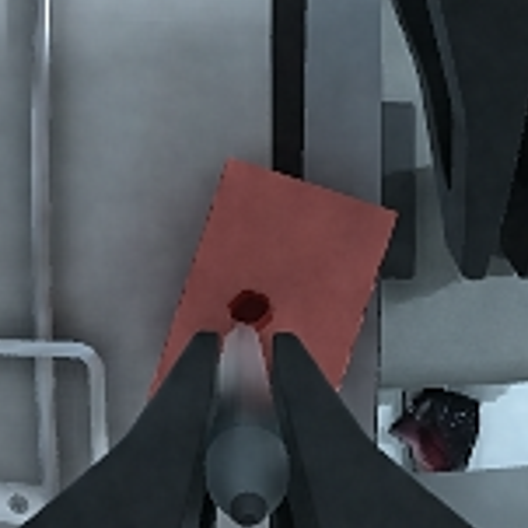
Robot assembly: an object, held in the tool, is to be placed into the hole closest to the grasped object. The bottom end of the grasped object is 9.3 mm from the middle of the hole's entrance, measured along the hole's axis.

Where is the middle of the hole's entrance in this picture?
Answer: [249, 312]

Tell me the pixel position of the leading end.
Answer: [242, 343]

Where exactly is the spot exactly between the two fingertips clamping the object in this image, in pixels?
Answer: [244, 365]

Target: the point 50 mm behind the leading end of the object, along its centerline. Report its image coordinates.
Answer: [243, 373]

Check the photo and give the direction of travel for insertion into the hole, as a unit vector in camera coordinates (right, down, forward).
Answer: [-0.01, 0.10, 0.99]

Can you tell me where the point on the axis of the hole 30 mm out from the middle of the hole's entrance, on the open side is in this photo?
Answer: [253, 332]

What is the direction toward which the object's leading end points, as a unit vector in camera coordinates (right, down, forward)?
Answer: [0.01, 0.17, 0.98]

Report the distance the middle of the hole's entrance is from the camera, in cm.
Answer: 20.7 cm

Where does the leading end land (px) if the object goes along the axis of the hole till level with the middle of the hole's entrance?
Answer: [241, 337]

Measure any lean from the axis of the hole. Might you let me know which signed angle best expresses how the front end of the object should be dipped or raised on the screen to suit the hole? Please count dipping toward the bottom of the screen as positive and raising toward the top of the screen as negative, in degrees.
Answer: -4°

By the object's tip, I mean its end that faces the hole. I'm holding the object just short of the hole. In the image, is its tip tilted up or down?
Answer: Down

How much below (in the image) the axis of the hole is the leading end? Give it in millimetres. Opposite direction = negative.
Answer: 6.2
